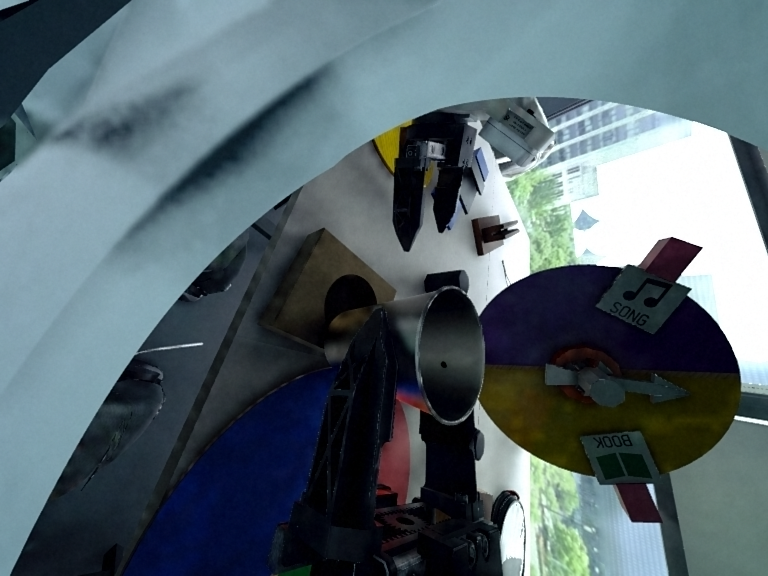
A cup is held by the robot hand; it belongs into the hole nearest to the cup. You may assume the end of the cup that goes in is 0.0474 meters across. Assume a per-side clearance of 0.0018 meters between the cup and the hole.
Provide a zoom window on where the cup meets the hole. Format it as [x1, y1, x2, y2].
[260, 210, 500, 450]
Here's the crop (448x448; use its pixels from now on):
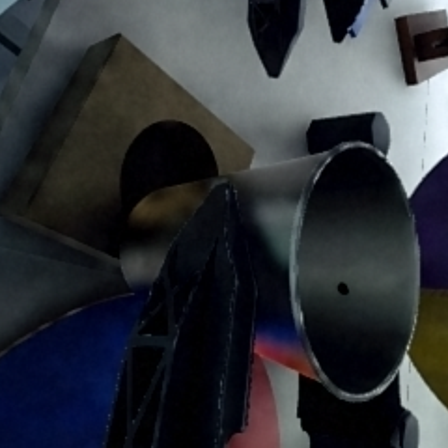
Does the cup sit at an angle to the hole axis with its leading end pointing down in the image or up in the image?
Down
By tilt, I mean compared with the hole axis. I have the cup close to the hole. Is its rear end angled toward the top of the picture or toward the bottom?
Top
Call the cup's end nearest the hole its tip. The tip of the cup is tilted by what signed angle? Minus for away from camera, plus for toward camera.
-3°
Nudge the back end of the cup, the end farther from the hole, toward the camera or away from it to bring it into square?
Away from it
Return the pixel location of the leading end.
(170, 245)
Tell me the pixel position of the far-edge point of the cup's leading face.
(213, 244)
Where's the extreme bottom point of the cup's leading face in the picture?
(167, 306)
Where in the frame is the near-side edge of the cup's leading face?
(118, 246)
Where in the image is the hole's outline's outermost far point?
(219, 188)
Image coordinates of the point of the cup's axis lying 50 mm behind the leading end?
(269, 254)
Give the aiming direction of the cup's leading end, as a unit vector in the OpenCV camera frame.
[-0.70, 0.11, 0.71]
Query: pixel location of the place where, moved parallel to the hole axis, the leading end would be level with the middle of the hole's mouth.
(165, 245)
